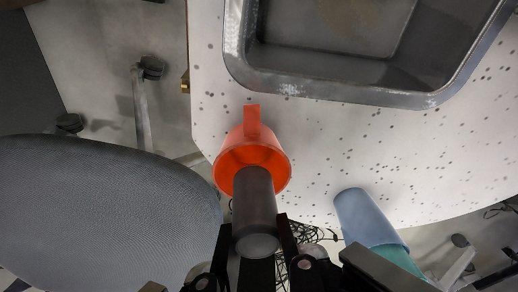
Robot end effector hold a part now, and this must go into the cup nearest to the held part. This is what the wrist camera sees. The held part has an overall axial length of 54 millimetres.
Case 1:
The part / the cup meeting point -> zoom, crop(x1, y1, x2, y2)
crop(170, 80, 340, 250)
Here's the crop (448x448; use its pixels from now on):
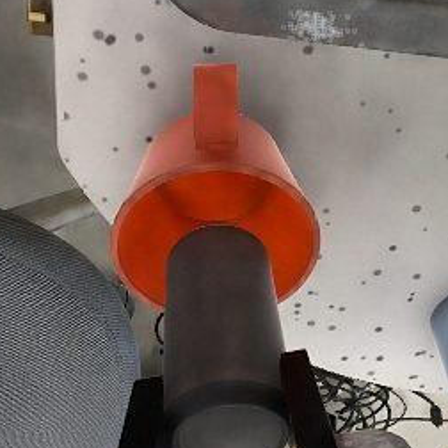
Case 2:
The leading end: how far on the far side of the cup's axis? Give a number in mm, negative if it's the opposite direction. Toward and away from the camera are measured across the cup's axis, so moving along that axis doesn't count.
0.1
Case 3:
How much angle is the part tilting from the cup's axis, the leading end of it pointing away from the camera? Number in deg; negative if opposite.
0.8
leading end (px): (217, 256)
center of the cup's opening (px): (216, 251)
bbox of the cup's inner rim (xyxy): [117, 171, 312, 317]
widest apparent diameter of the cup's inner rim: 195 px
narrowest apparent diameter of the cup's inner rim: 145 px
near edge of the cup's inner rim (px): (213, 171)
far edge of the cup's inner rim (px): (218, 317)
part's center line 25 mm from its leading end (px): (222, 326)
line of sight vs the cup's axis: 42.4°
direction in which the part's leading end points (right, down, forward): [-0.07, -0.56, 0.83]
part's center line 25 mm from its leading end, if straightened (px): (220, 327)
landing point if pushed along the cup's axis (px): (217, 251)
